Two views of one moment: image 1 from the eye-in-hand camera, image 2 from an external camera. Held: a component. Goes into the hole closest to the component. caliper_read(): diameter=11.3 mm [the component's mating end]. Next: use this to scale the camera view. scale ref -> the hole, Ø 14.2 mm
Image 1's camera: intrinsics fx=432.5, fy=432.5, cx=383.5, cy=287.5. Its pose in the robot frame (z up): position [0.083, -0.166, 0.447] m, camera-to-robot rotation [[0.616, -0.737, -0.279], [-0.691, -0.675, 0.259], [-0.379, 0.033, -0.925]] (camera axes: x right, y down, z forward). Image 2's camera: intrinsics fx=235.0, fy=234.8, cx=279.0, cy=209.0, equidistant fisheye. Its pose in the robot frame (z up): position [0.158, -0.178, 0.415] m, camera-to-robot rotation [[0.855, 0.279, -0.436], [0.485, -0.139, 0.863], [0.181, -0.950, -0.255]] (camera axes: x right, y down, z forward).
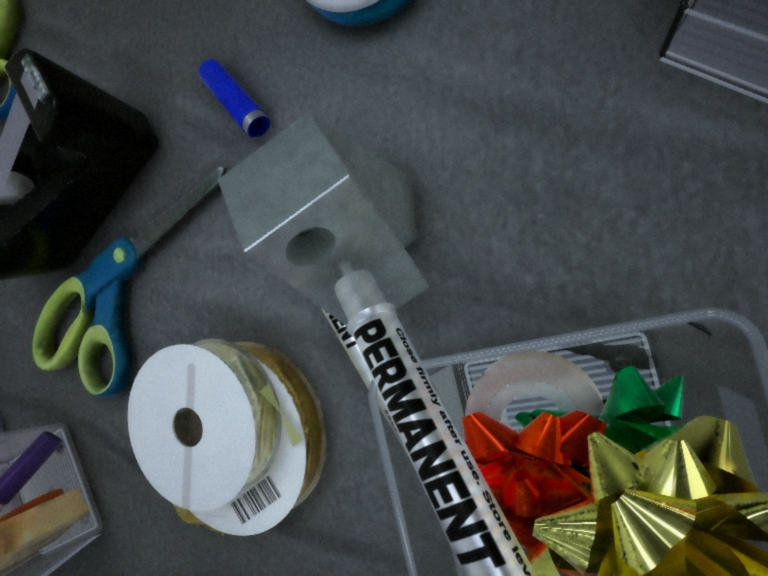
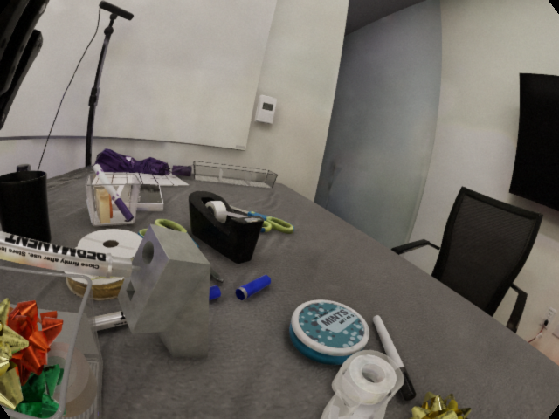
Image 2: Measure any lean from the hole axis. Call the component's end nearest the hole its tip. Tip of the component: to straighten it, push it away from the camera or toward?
Away
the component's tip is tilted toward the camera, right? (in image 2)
yes
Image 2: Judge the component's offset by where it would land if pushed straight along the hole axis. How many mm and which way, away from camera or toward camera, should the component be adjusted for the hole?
3 mm toward the camera.
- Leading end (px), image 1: (342, 261)
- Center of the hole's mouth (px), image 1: (311, 247)
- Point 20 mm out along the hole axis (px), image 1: (338, 301)
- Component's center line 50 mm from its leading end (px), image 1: (421, 419)
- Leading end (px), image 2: (141, 269)
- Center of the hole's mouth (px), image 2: (147, 252)
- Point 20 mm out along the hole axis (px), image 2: (118, 247)
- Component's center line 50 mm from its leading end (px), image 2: (59, 257)
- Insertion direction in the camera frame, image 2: [0.48, 0.26, 0.84]
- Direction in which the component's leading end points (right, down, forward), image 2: [0.54, 0.23, 0.81]
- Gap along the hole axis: 2 mm
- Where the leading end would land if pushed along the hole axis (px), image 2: (143, 269)
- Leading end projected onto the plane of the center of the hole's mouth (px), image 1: (339, 256)
